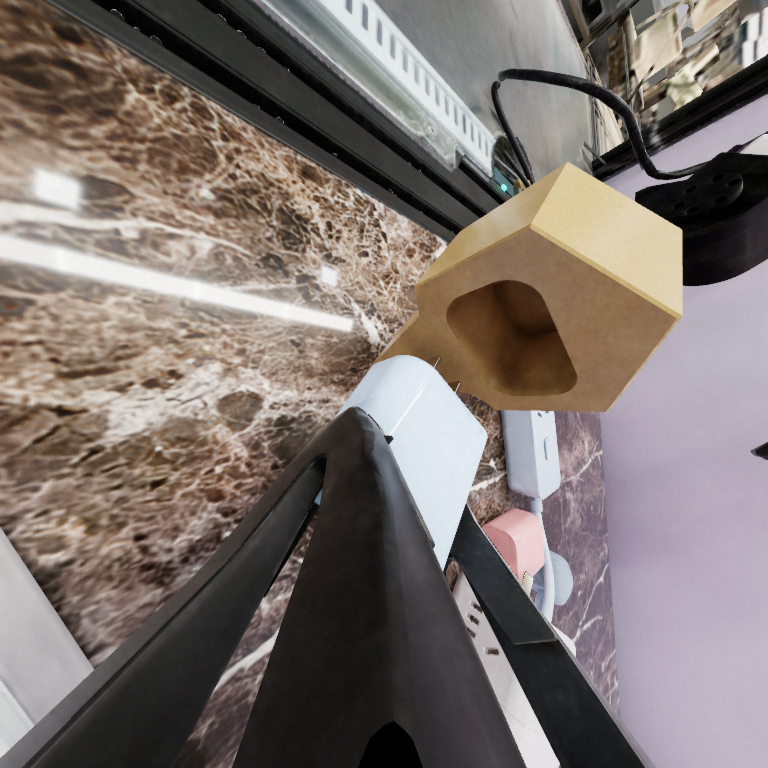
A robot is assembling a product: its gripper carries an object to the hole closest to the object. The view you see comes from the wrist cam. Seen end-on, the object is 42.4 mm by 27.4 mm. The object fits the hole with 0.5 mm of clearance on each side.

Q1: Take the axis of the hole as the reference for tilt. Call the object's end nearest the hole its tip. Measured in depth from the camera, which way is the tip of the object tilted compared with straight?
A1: Away from the camera
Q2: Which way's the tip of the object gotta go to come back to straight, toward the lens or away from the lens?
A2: Toward
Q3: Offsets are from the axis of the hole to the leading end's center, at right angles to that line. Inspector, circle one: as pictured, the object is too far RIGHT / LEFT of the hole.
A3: Left
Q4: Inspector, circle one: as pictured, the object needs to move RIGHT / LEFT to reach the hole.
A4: Right
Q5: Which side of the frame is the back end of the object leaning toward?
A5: Right
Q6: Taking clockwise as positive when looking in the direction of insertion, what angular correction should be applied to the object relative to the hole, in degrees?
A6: 3°
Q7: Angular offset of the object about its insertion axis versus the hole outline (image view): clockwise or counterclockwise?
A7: counterclockwise
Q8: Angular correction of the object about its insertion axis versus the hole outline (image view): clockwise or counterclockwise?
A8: clockwise
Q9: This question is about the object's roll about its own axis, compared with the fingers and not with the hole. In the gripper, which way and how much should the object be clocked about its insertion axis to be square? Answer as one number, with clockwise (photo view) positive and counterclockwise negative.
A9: 4°
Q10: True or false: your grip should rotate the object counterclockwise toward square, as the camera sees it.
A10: False
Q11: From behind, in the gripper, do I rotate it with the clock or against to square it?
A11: with
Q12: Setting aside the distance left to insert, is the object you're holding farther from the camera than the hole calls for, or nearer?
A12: Farther
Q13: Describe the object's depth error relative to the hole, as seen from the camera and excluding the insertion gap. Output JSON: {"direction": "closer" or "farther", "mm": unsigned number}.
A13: {"direction": "farther", "mm": 15}
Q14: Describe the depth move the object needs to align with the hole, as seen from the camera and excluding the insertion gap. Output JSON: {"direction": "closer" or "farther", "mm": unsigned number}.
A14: {"direction": "closer", "mm": 15}
